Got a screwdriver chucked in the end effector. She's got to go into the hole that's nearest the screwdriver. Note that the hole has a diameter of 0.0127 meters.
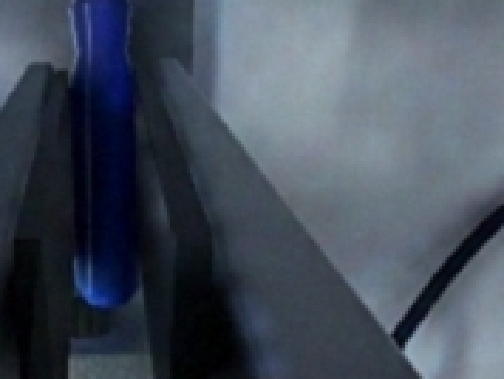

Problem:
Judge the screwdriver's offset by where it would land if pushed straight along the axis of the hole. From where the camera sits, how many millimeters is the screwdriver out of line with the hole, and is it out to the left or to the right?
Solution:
4.4 mm, to the right
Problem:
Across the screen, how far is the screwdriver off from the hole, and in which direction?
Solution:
4.4 mm to the right
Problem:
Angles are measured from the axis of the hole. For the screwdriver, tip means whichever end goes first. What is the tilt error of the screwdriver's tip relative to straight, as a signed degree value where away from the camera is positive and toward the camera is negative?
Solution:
-10°
